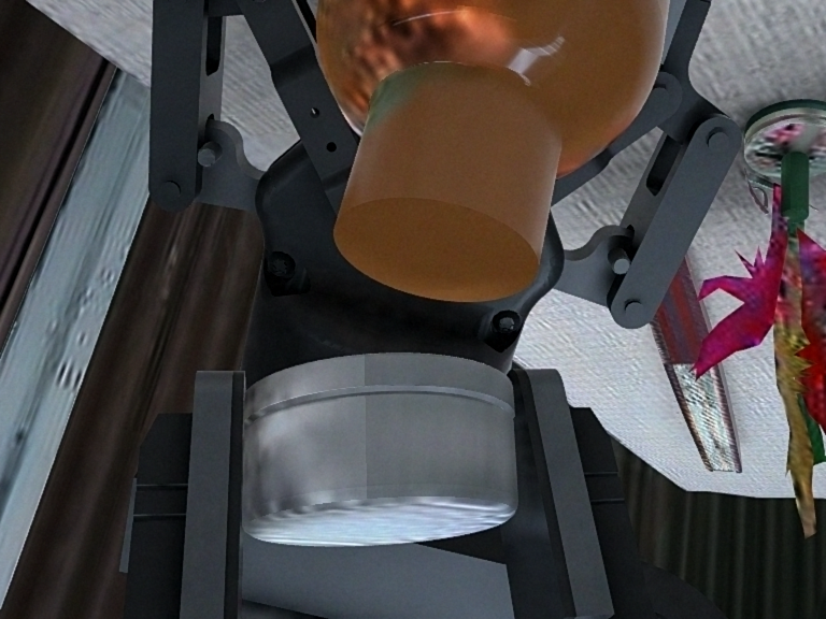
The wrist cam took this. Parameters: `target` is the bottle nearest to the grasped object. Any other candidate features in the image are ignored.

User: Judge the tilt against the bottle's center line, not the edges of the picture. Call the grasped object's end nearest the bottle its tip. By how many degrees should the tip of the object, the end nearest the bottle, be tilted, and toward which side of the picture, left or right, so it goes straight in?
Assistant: 15° to the right
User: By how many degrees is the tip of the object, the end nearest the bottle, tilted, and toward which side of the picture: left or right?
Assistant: 15° to the left
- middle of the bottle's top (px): (434, 255)
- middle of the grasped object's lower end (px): (377, 398)
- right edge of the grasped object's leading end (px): (510, 393)
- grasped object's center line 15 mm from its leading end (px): (383, 498)
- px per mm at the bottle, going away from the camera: 2.8
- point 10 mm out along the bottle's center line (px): (423, 309)
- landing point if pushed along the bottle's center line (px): (410, 249)
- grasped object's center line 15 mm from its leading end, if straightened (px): (356, 496)
